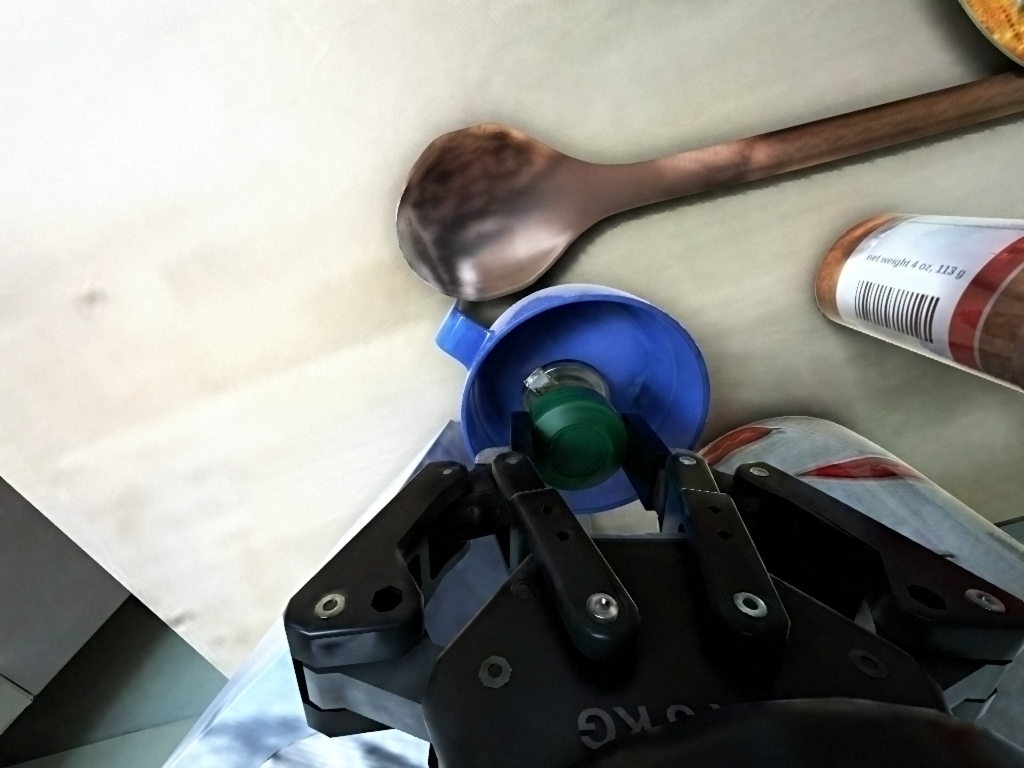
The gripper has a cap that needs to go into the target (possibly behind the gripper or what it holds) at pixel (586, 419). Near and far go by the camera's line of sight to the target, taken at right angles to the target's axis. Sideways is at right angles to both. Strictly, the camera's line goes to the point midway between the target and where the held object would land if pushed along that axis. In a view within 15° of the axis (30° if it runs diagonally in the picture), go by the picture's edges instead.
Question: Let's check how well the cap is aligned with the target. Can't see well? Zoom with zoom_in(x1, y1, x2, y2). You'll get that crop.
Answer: zoom_in(290, 180, 740, 630)
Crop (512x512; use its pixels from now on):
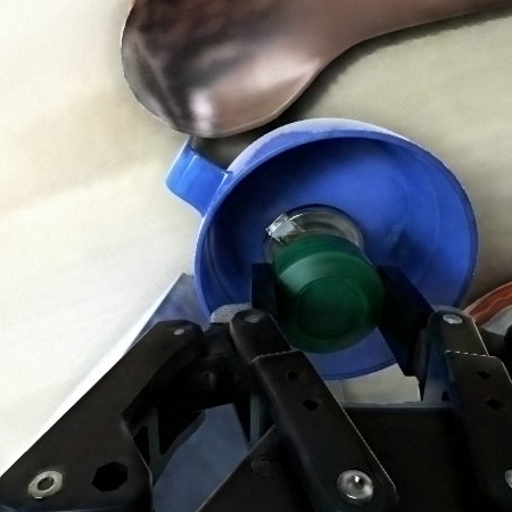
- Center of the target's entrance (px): [336, 272]
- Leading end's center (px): [319, 283]
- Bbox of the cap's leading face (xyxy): [265, 233, 372, 328]
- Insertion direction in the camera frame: [-0.04, -0.42, 0.91]
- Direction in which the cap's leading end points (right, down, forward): [-0.03, -0.38, 0.92]
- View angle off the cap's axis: 30.6 degrees
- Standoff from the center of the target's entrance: 3 mm
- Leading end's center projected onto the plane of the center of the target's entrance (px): [317, 279]
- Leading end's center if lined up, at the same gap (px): [338, 275]
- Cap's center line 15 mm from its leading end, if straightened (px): [326, 305]
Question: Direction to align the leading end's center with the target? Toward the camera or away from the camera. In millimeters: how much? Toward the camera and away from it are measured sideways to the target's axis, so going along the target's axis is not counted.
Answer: 0 mm
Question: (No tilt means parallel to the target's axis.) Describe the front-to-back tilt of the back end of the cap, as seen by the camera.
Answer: Leaning toward the camera
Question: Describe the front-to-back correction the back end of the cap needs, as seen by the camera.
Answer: Leaning away from the camera
